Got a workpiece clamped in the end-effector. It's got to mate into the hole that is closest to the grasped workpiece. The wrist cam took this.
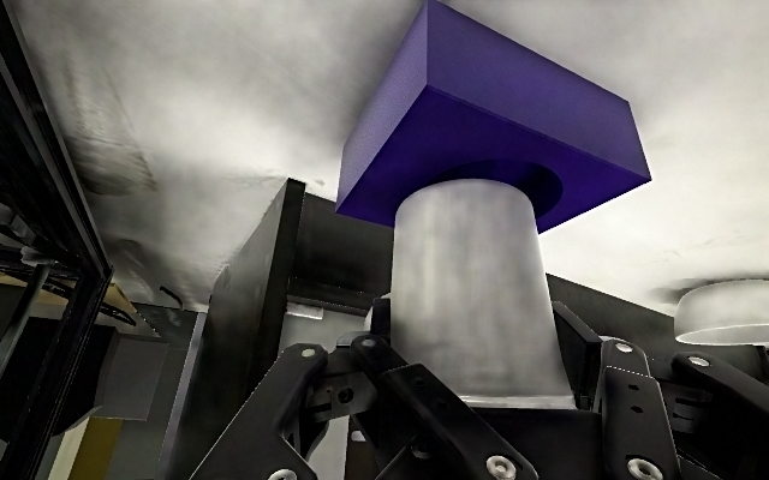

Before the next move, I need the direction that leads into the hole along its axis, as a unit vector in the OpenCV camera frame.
[0.05, -0.91, 0.41]

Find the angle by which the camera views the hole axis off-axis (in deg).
60

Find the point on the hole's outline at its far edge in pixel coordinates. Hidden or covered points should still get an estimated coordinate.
(486,231)

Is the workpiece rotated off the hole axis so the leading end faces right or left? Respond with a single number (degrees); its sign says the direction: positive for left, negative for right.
1

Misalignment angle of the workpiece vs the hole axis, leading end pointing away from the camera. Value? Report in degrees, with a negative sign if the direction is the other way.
-2

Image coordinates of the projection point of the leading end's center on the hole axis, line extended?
(487,208)

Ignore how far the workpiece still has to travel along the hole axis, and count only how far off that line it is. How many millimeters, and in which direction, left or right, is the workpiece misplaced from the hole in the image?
12.2 mm, left

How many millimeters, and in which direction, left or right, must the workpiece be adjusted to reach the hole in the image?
12.2 mm, right

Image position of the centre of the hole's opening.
(487,201)

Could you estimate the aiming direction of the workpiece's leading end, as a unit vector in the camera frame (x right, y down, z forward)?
[0.03, -0.92, 0.38]

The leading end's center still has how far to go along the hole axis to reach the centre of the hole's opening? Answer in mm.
3.5 mm

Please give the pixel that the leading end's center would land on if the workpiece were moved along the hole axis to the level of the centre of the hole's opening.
(460,203)

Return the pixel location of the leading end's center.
(461,209)
